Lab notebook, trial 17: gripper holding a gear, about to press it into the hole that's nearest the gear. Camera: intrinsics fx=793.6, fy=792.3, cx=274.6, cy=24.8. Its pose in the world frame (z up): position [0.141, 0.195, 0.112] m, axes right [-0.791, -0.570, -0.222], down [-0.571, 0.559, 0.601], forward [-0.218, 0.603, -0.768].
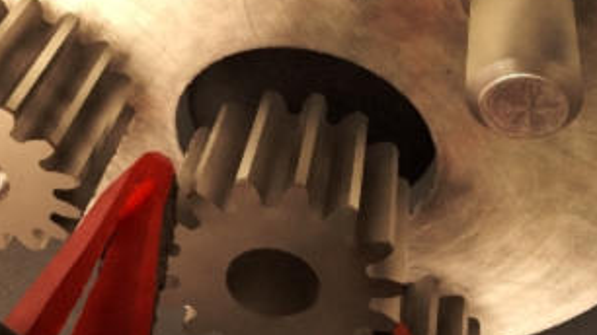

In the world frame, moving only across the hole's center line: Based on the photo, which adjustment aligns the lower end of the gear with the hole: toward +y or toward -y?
-y

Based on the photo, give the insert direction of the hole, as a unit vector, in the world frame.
[0.00, 0.00, -1.00]

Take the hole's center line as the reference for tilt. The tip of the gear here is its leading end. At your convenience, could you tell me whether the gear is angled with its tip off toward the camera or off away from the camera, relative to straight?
Away

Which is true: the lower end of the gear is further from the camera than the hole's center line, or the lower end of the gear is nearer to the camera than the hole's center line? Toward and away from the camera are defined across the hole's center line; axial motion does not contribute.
Further

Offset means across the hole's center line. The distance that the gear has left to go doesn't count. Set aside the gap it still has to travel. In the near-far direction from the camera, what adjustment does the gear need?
Move it nearer the camera.

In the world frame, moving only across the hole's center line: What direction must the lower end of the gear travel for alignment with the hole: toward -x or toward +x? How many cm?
+x, 0.18 cm

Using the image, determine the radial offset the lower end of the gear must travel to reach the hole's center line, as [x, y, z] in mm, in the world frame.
[1.8, -2.7, 0.0]

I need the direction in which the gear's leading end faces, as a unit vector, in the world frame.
[-0.05, 0.17, -0.98]
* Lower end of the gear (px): (295, 183)
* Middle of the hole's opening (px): (302, 151)
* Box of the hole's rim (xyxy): [176, 47, 435, 236]
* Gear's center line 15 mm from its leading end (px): (282, 238)
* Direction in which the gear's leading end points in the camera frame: [0.16, -0.46, 0.87]
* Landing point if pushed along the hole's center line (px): (300, 162)
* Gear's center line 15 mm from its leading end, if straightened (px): (277, 248)
